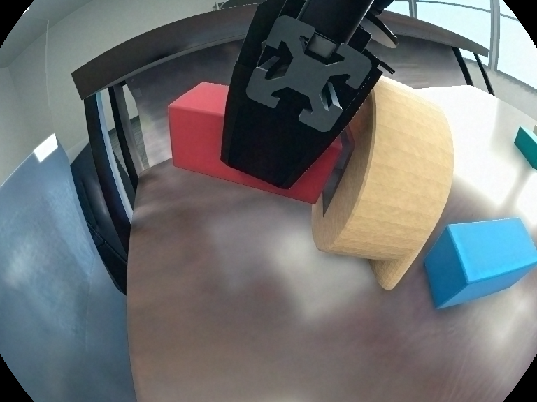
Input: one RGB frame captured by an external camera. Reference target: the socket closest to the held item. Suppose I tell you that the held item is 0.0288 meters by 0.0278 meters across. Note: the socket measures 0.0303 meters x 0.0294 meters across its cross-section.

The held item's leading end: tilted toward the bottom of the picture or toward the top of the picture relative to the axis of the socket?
down
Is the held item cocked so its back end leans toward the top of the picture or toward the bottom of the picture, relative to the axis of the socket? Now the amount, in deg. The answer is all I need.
up, 5 degrees
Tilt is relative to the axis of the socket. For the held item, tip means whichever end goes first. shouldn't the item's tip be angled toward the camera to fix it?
yes
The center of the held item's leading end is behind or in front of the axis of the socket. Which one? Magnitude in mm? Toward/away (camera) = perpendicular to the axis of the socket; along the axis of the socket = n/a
in front, 2.0 mm
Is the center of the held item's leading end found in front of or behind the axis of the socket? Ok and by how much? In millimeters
in front, 2.0 mm
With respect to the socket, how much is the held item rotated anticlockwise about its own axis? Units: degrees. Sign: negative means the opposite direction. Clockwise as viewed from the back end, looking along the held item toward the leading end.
-1
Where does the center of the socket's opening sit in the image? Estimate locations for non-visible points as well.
(333, 158)
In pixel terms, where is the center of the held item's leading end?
(327, 158)
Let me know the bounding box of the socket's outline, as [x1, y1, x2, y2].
[322, 112, 351, 208]
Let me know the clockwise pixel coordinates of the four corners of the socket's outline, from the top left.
(339, 112), (351, 147), (325, 208), (322, 165)
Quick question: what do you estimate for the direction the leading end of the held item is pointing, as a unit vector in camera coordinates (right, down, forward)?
[0.96, 0.27, 0.02]
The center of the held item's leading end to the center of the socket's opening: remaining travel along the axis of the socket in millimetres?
2.9 mm
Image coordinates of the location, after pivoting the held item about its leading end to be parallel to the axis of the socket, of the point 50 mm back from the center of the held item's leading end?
(207, 136)
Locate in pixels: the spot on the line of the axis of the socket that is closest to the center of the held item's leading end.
(327, 156)
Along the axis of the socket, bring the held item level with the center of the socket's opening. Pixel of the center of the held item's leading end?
(334, 159)
